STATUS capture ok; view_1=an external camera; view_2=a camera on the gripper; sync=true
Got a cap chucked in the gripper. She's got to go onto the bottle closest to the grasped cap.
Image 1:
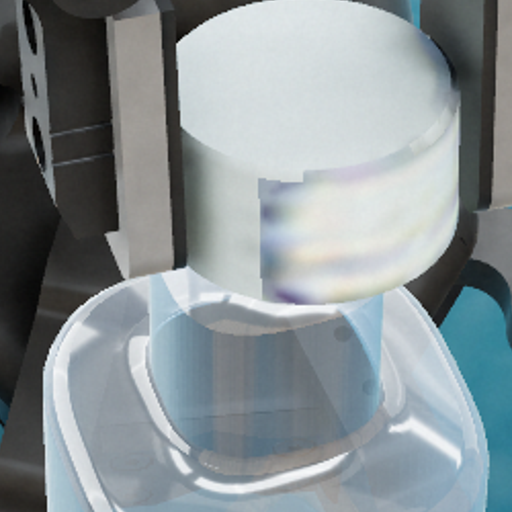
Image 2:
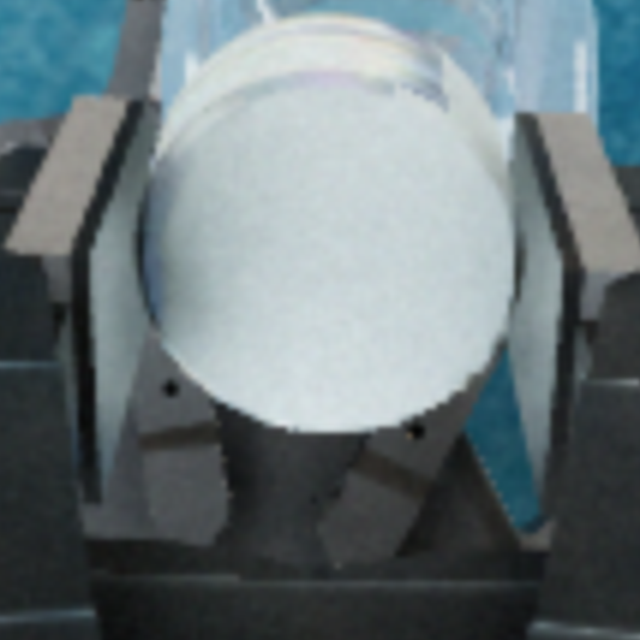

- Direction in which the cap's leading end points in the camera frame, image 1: [0.06, 0.78, 0.62]
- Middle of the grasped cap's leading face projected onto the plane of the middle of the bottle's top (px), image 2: [331, 179]

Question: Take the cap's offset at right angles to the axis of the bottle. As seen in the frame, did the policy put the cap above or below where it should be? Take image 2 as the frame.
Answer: Below

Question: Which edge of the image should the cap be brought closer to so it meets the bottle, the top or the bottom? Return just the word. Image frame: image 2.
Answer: top
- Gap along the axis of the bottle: 2 mm
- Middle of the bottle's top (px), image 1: [266, 245]
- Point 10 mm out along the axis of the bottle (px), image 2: [393, 189]
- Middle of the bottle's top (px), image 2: [389, 161]

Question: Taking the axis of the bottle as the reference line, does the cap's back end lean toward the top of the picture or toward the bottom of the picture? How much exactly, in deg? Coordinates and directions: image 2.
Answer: Down, 7.6 deg

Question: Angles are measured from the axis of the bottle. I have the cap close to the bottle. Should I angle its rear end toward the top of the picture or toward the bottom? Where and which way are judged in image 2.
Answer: Top
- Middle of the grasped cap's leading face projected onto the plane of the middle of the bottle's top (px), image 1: [308, 224]
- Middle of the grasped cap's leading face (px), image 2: [331, 185]
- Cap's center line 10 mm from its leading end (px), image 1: [306, 139]
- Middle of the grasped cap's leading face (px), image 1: [308, 210]
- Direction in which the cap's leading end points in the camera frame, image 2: [-0.06, -0.30, 0.95]

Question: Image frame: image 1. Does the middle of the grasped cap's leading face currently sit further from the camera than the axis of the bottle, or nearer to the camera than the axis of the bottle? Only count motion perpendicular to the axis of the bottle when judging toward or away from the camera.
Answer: Further
